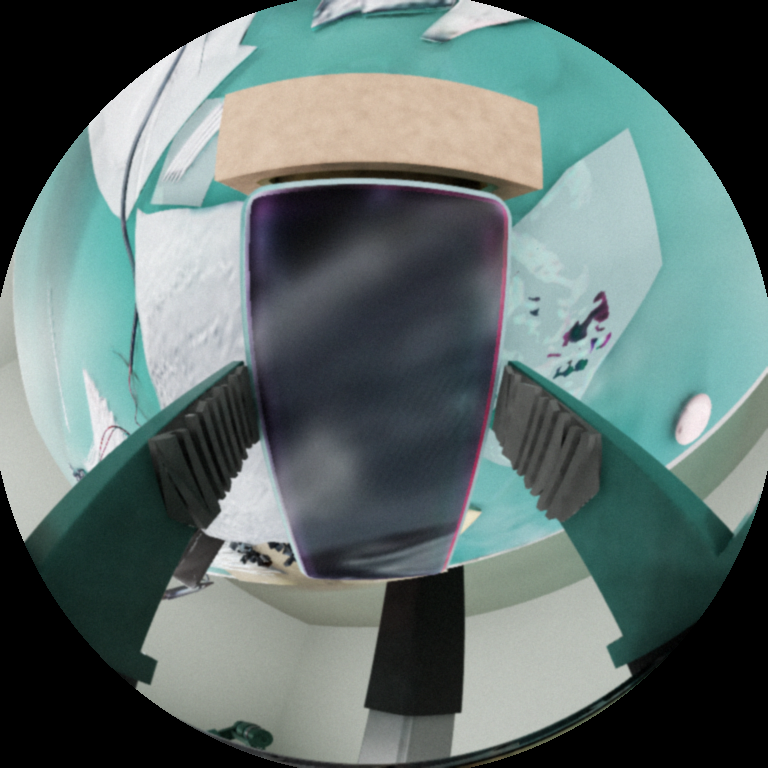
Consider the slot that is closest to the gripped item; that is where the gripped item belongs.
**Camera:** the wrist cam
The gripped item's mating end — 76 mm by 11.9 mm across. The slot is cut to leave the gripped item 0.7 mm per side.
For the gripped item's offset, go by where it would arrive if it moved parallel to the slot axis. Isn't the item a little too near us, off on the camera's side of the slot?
Yes
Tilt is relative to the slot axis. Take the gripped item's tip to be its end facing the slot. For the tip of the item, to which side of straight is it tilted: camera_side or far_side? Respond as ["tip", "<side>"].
["tip", "far_side"]
